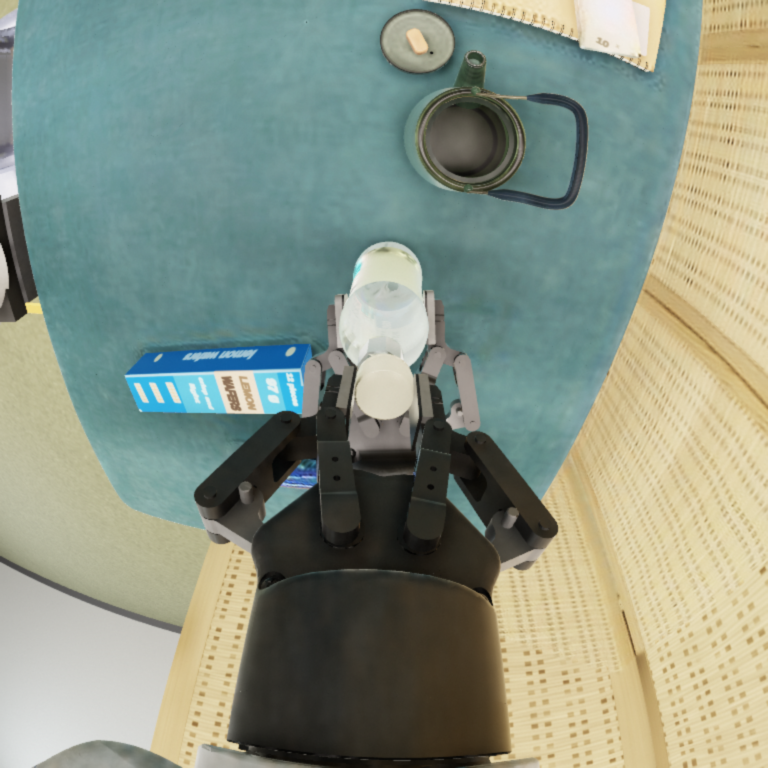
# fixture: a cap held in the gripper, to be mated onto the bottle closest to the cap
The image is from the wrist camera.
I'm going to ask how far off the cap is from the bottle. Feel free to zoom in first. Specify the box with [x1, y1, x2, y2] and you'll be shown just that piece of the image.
[330, 320, 430, 420]
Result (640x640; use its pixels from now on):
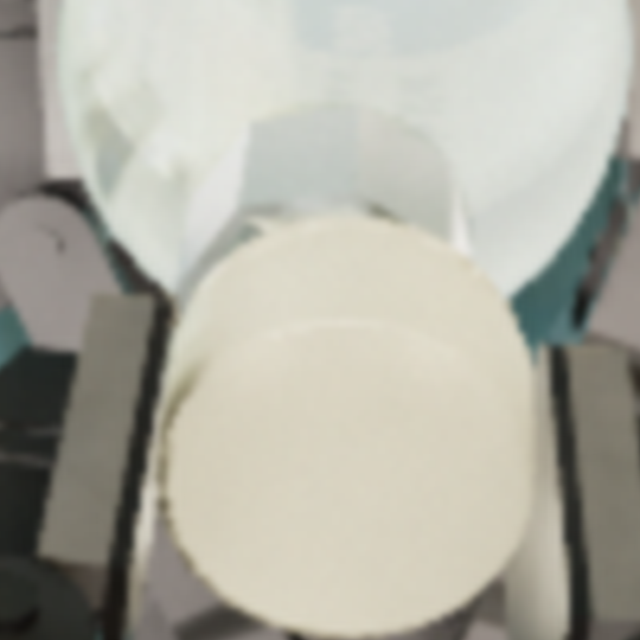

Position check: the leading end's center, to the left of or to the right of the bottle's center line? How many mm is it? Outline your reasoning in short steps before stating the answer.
Leading end at (348, 371), bottle at (322, 318)
Gap along the axis ≈ 2.6 mm
Pushed straight on, it lands at (349, 354)
Its miss has a component of 29.3 px right
Scale that way ≈ 11.71 px/mm
Offset = 29.3 / 11.71 = 2.5 mm
=> 2.5 mm right

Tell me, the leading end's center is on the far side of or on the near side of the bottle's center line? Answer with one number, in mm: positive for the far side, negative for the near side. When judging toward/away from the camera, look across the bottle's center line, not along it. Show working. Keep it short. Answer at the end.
Leading end at (348, 371), bottle at (322, 318)
Gap along the axis ≈ 2.6 mm
Pushed straight on, it lands at (349, 354)
Its miss has a component of 34.1 px to the far side
Scale that way ≈ 9.76 px/mm
Offset = 34.1 / 9.76 = 3.5 mm
=> 3.5

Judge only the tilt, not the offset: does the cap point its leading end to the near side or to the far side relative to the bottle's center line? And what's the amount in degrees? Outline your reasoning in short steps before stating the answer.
If it were straight, the cap would be seen about 34° from end-on
It's seen about 30° from end-on
Its rear end leans 34 - 30 = 4° to the near side, so its leading end points to the far side
=> 4 deg to the far side
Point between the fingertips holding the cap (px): (344, 456)
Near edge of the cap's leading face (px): (359, 213)
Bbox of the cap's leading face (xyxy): [173, 213, 525, 519]
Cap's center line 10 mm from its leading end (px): (346, 432)
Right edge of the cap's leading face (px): (524, 382)
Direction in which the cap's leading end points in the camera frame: [0.02, -0.51, 0.86]
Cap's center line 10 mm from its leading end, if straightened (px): (344, 440)
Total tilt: 4 deg
